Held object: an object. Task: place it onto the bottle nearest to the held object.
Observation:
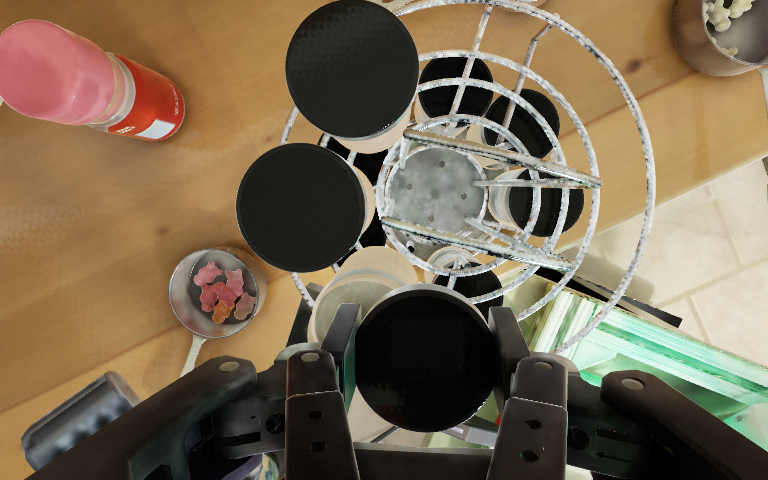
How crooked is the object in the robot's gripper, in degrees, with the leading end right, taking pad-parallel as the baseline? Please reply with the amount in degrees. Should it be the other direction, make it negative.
1
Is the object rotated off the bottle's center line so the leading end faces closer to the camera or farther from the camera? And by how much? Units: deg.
2 deg farther
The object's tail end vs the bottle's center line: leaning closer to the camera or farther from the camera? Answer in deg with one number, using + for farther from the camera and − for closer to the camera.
-2
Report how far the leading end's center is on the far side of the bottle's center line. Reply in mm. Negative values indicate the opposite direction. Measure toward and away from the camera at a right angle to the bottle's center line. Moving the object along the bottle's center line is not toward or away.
0.4
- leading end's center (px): [424, 350]
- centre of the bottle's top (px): [366, 326]
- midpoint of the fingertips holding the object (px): [423, 330]
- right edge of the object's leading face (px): [493, 355]
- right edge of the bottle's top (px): [416, 328]
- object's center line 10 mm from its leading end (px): [423, 360]
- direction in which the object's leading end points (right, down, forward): [0.10, -0.07, 0.99]
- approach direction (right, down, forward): [0.03, -0.11, 0.99]
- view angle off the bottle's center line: 17 deg
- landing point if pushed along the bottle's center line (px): [421, 330]
